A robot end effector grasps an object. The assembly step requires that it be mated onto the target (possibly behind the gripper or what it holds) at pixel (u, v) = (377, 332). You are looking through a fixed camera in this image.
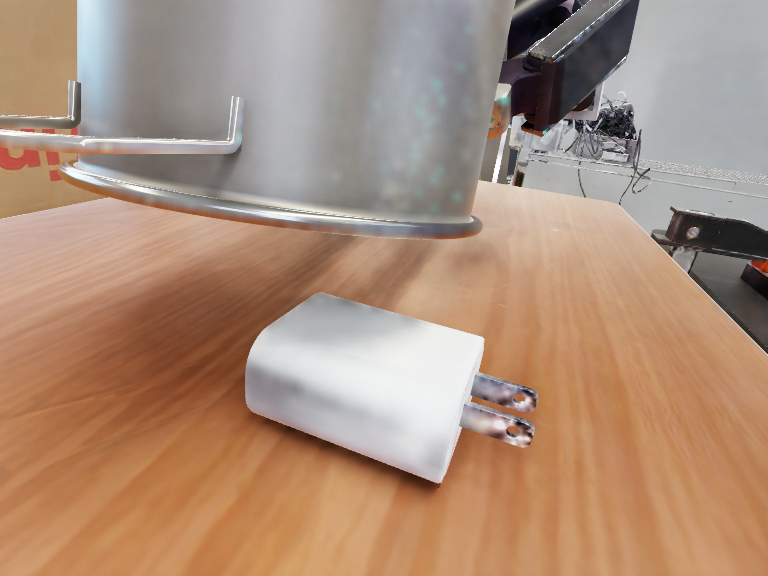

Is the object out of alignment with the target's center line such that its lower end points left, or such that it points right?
left

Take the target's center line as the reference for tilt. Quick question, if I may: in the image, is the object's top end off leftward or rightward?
It is off 3° rightward.

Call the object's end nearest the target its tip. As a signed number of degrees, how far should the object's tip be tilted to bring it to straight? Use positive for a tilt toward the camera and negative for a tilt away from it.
-8°

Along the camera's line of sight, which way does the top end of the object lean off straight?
Away from the camera

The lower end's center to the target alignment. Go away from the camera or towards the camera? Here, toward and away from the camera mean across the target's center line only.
towards

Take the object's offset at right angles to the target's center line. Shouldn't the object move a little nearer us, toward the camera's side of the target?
Yes

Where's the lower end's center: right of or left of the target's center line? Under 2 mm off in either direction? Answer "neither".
left

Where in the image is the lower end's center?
(293, 200)

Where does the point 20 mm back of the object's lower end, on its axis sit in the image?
(302, 118)

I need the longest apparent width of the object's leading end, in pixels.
427

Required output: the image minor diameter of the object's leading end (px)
43

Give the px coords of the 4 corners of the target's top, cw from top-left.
(254, 331), (319, 287), (487, 334), (461, 398)

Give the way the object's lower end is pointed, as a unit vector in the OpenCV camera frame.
[-0.15, 0.96, 0.25]

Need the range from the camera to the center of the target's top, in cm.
10.8 cm

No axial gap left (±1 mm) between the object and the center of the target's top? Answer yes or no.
no

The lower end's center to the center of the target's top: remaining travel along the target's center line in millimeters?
24.5 mm

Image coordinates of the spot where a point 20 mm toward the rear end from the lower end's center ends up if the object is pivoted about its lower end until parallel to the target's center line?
(297, 118)

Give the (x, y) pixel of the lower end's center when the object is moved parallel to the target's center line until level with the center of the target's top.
(290, 287)
